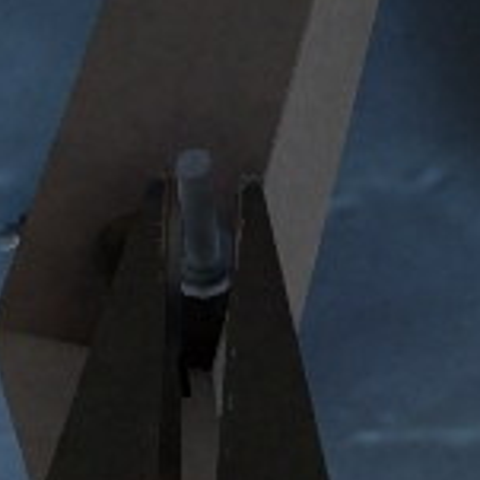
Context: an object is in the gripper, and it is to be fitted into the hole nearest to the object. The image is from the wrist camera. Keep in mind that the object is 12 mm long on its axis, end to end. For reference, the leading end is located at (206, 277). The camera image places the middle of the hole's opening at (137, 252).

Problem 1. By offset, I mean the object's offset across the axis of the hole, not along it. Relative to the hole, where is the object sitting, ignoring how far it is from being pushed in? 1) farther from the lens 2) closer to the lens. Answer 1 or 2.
2

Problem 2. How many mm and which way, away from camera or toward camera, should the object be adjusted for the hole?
3.0 mm away from the camera.

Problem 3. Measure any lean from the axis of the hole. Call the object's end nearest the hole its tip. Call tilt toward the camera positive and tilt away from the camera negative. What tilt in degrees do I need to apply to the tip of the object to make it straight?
-6°

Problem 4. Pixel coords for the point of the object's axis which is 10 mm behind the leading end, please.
(194, 177)

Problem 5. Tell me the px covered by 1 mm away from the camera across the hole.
13.9

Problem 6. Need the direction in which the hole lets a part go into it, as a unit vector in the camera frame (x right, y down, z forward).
[0.06, 0.68, 0.73]

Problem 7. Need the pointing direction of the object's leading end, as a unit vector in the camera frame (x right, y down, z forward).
[0.06, 0.75, 0.66]

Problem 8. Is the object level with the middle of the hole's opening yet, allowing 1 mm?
Yes

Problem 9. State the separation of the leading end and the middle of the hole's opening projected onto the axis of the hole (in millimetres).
0.8

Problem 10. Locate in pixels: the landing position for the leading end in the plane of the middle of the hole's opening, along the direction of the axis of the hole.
(207, 284)

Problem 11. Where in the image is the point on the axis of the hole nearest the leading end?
(136, 246)
